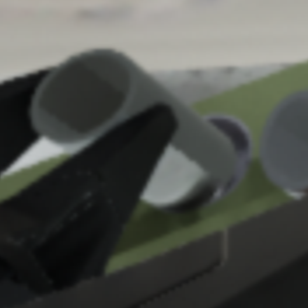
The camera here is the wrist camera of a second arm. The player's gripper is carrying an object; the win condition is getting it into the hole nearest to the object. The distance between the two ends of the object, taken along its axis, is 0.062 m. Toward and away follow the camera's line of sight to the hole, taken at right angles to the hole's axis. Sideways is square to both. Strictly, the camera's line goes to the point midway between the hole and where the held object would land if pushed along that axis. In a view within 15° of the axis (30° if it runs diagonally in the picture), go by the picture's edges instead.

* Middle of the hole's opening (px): (203,160)
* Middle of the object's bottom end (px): (191,170)
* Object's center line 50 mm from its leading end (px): (108,111)
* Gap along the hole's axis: 10 mm
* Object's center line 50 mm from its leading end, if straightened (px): (102,116)
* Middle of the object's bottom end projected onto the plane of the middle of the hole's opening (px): (207,180)
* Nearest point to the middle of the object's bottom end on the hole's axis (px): (187,150)
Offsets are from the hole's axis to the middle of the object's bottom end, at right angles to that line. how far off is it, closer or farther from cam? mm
closer, 7 mm
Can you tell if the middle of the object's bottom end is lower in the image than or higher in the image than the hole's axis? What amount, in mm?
Lower, 5 mm
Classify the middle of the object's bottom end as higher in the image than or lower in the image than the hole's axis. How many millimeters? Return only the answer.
Lower, 5 mm
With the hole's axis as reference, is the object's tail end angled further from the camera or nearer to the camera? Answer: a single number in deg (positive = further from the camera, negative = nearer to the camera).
0
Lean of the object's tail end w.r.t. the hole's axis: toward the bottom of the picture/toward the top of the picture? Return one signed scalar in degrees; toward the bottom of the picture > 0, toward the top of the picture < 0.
-2
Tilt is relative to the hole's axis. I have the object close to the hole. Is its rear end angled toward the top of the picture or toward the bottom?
Top
